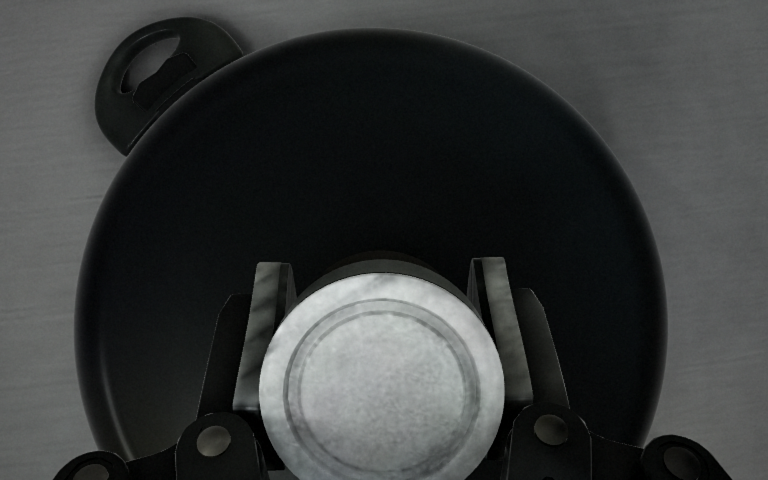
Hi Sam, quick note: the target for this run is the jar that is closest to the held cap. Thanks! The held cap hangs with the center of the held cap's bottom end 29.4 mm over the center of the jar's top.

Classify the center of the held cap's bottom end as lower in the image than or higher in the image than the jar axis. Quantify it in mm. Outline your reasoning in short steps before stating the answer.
Leading end at [382, 369], jar at [380, 339]
Gap along the axis ≈ 29.4 mm
Pushed straight on, it lands at [382, 350]
Its miss has a component of 11.1 px down in the image
Scale that way ≈ 4.45 px/mm
Offset = 11.1 / 4.45 = 2.5 mm
So: 2.5 mm lower
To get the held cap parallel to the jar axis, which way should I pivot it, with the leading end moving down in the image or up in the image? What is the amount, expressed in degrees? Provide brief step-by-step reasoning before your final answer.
Leading end at [382, 369]
10 mm back along its center line: [382, 388]
If it were straight, that would be at [382, 377]
The difference has a component of 11.4 px down in the image
At about 6.03 px/mm, that's 11.4 / 6.03 = 1.9 mm
Its back end leans asin(1.9 / 10) = 11° that way, so its leading end points up in the image
So: 11° down
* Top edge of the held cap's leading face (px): [382, 259]
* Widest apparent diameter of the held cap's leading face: 221 px
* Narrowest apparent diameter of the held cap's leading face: 213 px
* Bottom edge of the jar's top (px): [380, 430]
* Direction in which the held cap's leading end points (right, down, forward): [0.00, -0.14, 0.99]
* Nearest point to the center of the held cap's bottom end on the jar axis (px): [380, 355]
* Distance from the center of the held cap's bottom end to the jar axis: 2.5 mm
